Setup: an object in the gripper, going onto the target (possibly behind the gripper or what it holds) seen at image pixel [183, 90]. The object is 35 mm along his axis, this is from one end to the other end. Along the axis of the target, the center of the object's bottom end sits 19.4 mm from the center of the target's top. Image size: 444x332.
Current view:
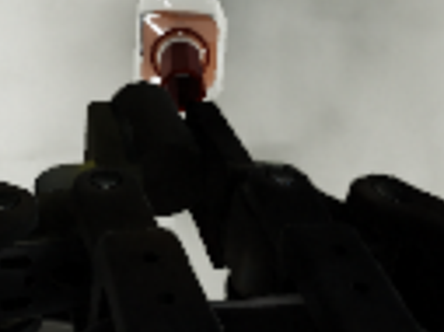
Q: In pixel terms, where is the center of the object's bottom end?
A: (140, 112)

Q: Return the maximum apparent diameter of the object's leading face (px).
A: 70 px

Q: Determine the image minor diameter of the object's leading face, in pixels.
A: 63 px

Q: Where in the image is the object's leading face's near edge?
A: (140, 80)

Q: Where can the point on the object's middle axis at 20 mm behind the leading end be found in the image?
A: (155, 149)

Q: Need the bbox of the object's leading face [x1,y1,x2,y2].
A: [106, 80, 174, 144]

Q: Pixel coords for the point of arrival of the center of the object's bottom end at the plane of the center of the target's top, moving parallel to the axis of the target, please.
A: (142, 87)

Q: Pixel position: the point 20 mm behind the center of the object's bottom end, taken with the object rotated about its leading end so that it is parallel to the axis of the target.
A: (137, 144)

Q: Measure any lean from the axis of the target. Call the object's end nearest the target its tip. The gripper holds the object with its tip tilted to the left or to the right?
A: The tip is tilted to the left.

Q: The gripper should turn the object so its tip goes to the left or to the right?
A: So the tip goes to the right.

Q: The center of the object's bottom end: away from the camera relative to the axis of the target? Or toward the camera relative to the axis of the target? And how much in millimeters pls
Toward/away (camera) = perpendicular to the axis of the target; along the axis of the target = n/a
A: toward, 1 mm

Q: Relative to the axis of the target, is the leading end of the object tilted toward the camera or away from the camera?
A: toward

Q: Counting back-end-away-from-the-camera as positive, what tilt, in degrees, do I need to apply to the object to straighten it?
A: -3.9 degrees
